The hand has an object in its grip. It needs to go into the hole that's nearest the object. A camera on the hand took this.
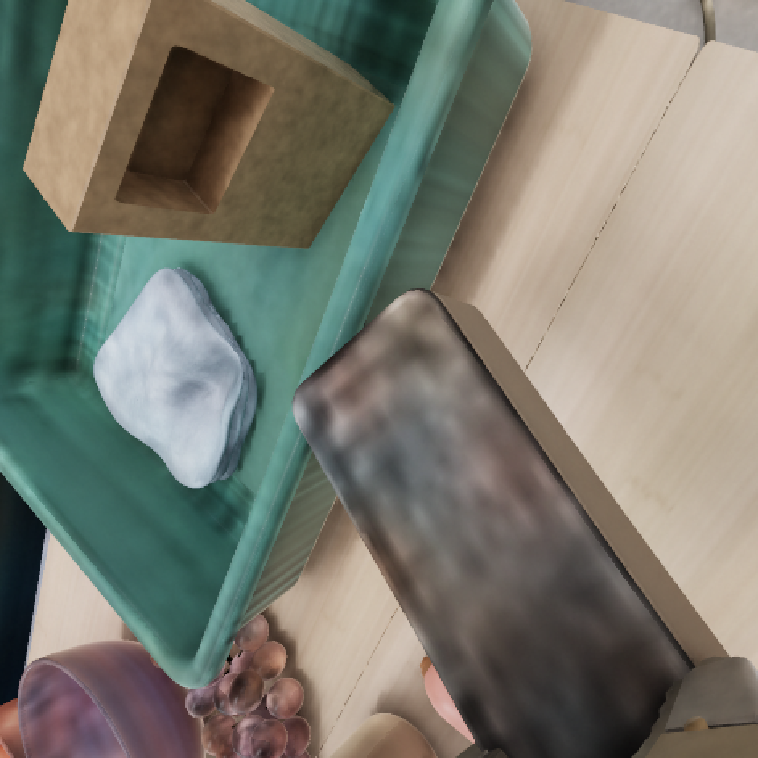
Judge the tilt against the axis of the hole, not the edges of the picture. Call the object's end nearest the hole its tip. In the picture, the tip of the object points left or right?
right
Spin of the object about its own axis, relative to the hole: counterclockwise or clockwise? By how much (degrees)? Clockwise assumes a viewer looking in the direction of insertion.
9 deg clockwise
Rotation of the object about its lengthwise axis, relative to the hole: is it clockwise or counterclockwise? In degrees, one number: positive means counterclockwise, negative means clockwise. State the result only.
-9
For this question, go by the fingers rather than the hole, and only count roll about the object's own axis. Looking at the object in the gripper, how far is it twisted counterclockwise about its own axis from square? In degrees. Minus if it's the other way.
-9
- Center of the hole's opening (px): (196, 143)
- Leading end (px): (379, 342)
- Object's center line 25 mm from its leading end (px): (427, 417)
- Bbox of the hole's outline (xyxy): [113, 42, 275, 215]
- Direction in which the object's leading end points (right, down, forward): [-0.54, -0.80, 0.27]
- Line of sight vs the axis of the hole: 43 deg
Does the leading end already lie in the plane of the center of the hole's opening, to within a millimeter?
No
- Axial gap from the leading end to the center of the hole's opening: 92.2 mm
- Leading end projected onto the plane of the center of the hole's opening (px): (198, 143)
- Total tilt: 9 deg
